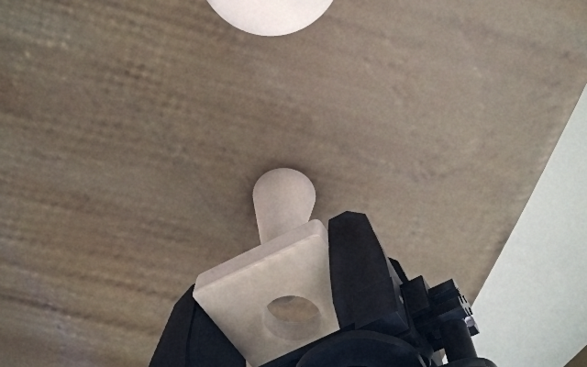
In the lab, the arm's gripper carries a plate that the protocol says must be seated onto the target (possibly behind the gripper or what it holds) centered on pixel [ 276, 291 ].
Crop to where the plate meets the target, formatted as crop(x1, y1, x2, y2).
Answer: crop(180, 107, 440, 367)
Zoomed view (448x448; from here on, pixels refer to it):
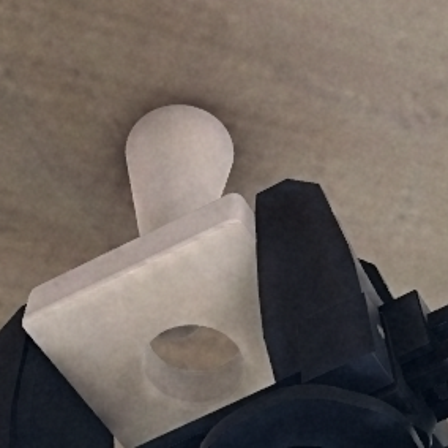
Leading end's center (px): (197, 329)
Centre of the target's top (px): (166, 317)
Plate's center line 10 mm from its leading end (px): (195, 366)
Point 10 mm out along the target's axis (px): (163, 354)
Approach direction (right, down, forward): [0.03, -0.47, 0.88]
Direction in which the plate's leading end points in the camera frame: [0.04, -0.47, 0.88]
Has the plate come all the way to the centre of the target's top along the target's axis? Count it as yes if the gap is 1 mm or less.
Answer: Yes
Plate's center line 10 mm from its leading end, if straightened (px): (196, 366)
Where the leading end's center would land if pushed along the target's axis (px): (197, 326)
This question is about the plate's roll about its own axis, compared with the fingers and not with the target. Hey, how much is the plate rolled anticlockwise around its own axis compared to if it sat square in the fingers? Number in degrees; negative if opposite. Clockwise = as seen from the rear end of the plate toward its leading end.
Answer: -1
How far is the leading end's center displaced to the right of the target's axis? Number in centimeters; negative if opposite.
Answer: 0.58
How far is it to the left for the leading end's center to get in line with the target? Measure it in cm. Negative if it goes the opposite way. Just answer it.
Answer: 0.58
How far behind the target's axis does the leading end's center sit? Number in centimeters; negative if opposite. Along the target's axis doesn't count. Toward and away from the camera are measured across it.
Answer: 0.16
